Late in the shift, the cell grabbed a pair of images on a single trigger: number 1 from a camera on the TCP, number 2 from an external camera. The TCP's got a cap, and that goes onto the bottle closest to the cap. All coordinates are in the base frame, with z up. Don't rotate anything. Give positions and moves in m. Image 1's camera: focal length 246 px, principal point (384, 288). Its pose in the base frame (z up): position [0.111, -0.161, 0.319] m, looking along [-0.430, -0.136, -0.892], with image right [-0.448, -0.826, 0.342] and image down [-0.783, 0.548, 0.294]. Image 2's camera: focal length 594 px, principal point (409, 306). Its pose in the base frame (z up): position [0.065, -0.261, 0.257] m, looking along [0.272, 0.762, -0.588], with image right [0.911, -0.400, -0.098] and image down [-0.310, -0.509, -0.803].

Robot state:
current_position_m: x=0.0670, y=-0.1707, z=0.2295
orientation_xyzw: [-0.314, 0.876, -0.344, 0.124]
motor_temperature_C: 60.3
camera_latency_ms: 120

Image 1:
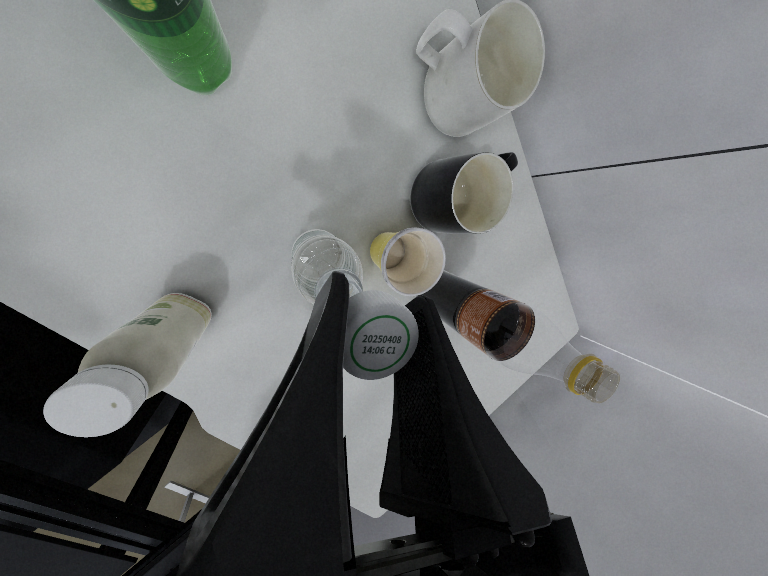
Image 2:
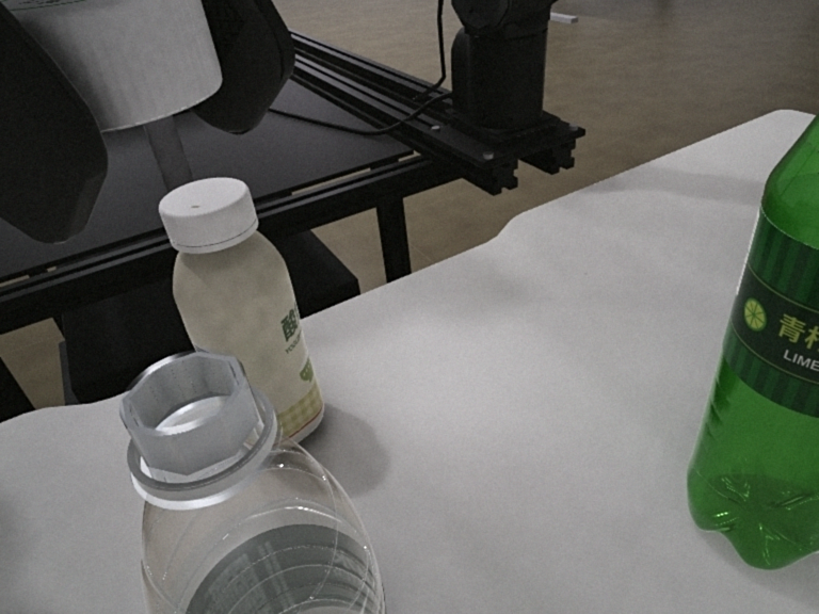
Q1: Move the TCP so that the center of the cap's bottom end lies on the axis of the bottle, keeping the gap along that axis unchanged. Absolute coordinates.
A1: x=0.0586, y=-0.1670, z=0.2295
